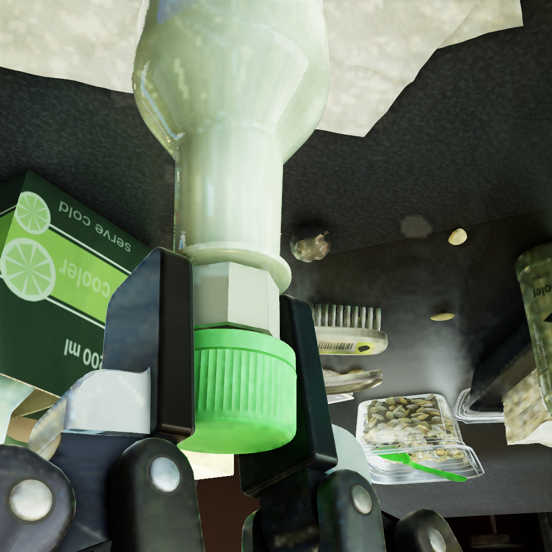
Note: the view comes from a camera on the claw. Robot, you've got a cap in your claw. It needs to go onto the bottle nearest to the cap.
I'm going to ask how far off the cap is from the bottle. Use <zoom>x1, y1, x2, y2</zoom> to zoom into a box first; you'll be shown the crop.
<zoom>120, 240, 370, 490</zoom>
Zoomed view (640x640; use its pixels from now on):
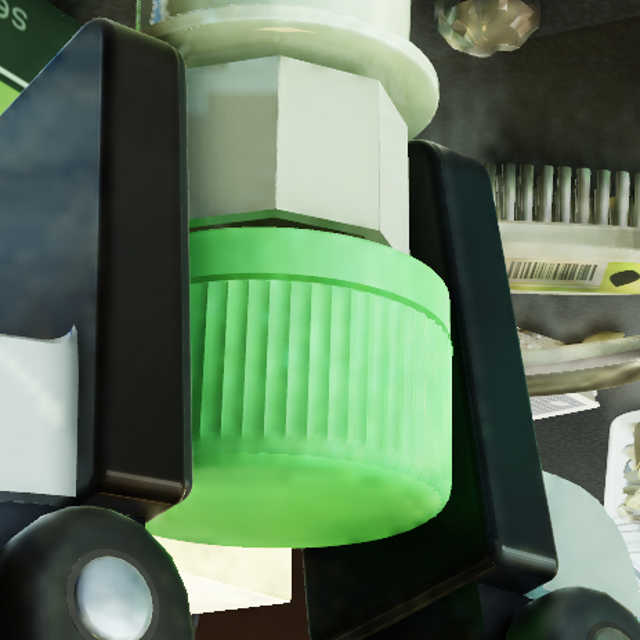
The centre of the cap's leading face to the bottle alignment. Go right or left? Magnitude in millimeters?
left, 0.4 mm
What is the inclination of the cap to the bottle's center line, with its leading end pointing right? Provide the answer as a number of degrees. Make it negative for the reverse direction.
0
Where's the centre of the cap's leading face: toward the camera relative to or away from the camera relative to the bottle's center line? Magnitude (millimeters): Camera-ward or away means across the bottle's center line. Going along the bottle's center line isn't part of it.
away, 0.5 mm
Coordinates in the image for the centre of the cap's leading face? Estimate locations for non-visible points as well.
x=272, y=297
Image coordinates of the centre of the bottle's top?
x=268, y=266
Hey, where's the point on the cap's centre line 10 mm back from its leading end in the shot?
x=267, y=428
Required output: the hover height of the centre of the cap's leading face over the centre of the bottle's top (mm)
2.2 mm
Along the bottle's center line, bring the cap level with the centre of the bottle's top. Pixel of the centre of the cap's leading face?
x=274, y=269
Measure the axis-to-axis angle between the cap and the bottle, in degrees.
1 deg
